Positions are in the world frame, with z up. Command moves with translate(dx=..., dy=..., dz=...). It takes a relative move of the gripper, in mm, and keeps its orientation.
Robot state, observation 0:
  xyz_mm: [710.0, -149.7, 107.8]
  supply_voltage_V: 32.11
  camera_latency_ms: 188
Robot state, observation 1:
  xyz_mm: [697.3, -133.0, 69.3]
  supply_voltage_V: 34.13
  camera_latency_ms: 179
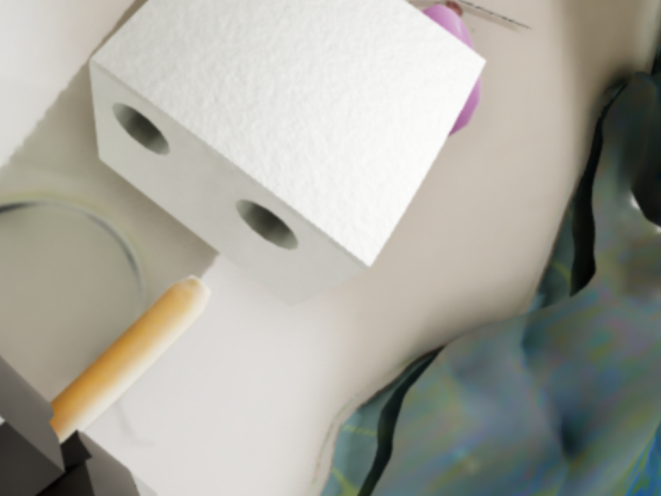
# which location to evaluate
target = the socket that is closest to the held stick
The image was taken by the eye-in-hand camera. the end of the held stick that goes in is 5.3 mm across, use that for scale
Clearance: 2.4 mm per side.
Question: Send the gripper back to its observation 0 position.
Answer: translate(dx=12.7, dy=-16.7, dz=38.5)
